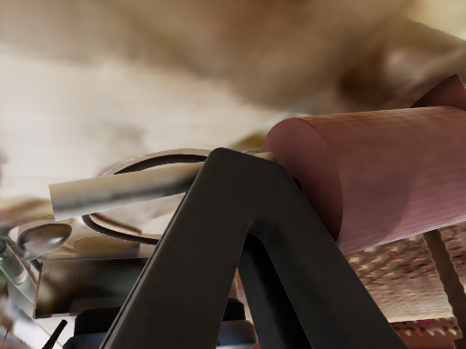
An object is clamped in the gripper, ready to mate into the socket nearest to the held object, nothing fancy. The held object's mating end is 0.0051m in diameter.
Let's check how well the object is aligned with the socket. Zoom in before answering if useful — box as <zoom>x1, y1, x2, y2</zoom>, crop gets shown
<zoom>60, 90, 310, 340</zoom>
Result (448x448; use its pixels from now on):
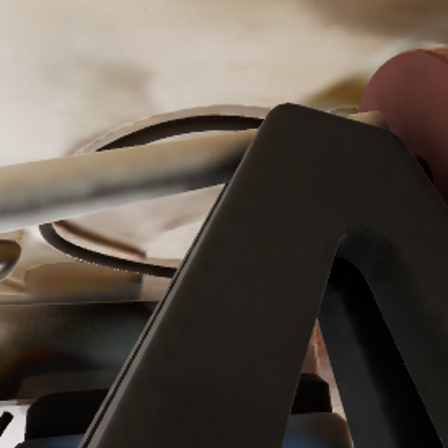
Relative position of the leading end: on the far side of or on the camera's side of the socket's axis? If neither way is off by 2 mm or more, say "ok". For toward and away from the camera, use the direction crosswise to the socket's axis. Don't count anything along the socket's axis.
far side
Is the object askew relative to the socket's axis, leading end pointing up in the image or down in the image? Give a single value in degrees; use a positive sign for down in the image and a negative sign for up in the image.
-2.4
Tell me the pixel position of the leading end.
[378, 129]
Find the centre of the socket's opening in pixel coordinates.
[417, 180]
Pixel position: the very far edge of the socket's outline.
[402, 182]
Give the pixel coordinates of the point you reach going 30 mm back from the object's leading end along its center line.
[100, 181]
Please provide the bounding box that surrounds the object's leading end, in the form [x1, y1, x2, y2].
[368, 110, 389, 148]
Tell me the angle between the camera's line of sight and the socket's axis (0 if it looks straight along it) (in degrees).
56.1°
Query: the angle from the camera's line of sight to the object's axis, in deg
58.8°
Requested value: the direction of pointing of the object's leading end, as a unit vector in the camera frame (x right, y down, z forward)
[0.89, -0.17, 0.43]
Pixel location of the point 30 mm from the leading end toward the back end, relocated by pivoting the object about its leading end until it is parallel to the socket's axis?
[98, 167]
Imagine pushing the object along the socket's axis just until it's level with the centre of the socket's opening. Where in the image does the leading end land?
[394, 127]
